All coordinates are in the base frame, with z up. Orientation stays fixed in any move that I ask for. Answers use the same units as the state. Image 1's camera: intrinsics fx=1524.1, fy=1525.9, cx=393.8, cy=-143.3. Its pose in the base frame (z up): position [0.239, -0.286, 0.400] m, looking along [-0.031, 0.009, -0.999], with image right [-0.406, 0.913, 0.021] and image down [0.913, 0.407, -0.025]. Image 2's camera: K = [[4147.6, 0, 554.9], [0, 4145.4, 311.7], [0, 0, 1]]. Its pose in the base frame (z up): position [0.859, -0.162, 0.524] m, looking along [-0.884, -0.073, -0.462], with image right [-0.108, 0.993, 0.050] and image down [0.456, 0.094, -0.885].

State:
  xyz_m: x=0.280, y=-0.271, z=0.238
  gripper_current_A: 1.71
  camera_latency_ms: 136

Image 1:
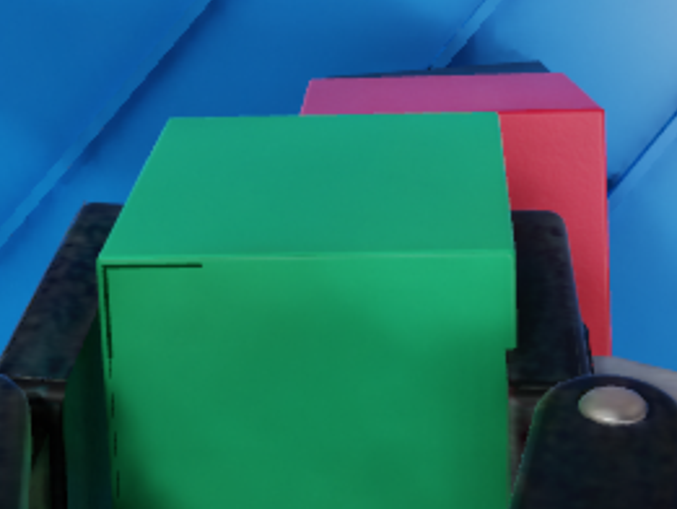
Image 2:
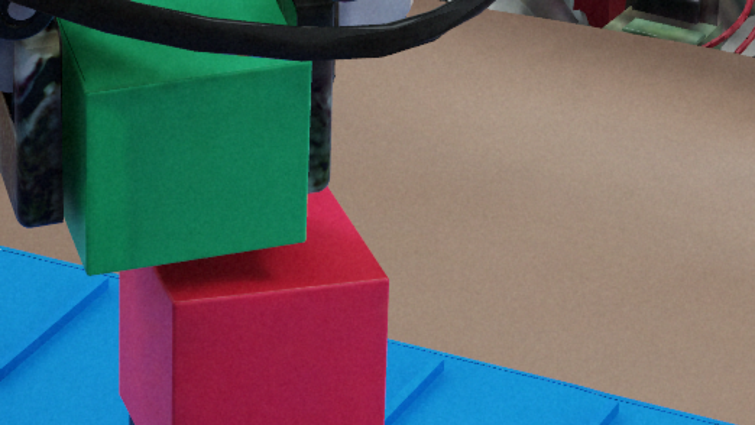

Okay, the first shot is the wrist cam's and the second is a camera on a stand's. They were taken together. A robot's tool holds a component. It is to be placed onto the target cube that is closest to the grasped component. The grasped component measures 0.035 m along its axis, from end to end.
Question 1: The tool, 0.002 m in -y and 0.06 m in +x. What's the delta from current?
x=0.060, y=-0.002, z=0.000
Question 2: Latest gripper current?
1.71 A
